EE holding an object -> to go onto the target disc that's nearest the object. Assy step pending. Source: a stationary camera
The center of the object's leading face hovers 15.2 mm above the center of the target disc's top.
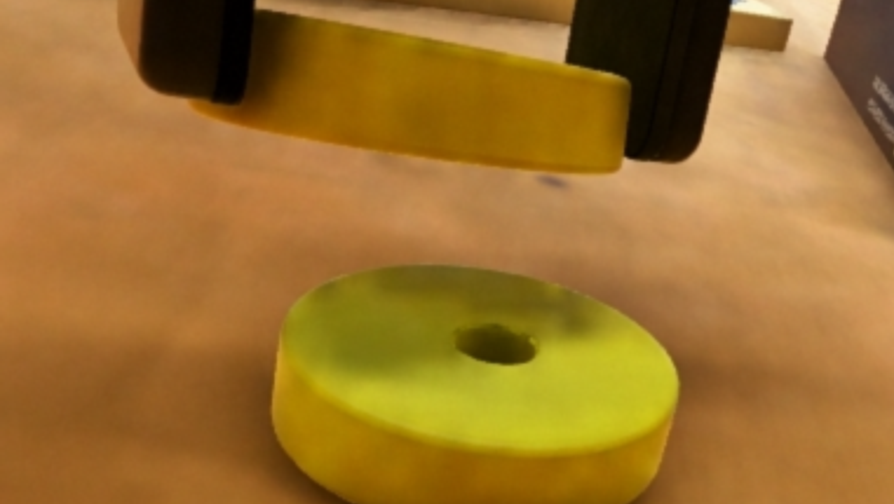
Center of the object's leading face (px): (420, 143)
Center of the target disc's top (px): (496, 343)
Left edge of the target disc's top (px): (284, 309)
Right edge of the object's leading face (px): (620, 173)
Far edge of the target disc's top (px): (503, 267)
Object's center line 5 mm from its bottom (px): (425, 89)
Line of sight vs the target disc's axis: 62 degrees
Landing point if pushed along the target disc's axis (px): (397, 288)

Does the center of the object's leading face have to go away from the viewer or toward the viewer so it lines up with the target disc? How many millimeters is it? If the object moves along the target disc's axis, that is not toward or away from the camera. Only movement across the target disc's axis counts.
Toward, 8 mm

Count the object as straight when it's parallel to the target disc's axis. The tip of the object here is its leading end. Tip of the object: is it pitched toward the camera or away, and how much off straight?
Toward, 15°

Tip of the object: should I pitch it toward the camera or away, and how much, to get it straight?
Away, 15°
